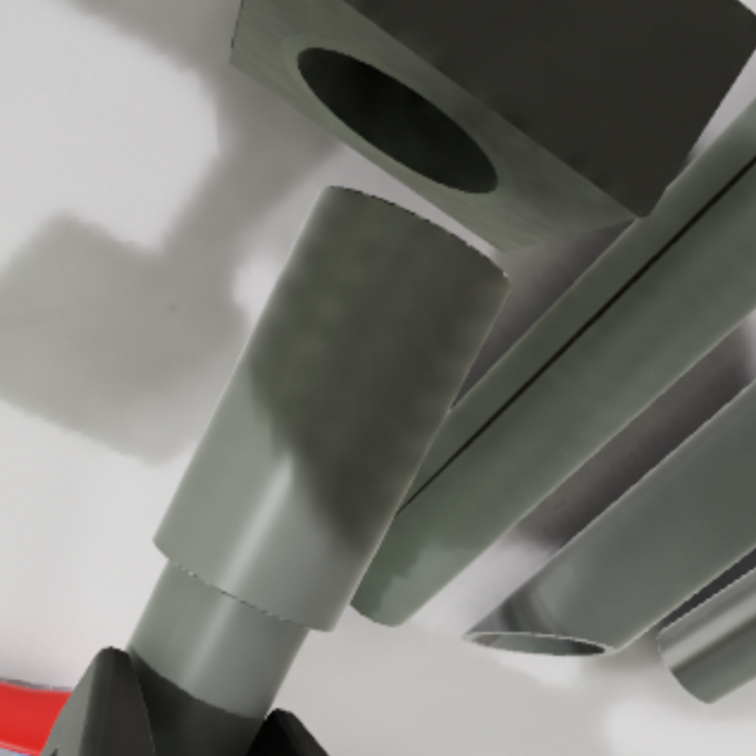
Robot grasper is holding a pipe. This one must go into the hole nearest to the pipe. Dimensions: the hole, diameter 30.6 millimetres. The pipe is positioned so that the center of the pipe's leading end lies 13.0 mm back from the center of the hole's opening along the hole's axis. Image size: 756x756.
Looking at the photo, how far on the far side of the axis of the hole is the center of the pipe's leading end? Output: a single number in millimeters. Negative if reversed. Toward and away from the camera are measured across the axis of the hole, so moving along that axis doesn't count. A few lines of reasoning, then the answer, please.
Leading end at (415, 240), hole at (397, 125)
Gap along the axis ≈ 13.0 mm
Pushed straight in, it lands at (472, 145)
Its miss has a component of 25.2 px nearer to the camera
Scale that way ≈ 2.39 px/mm
Offset = 25.2 / 2.39 = 10.5 mm
Answer: -10.5
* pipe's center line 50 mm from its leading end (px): (237, 598)
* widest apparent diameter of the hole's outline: 238 px
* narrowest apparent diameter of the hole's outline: 69 px
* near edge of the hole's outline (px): (412, 89)
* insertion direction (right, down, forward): [0.52, -0.84, -0.16]
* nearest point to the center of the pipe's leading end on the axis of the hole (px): (344, 214)
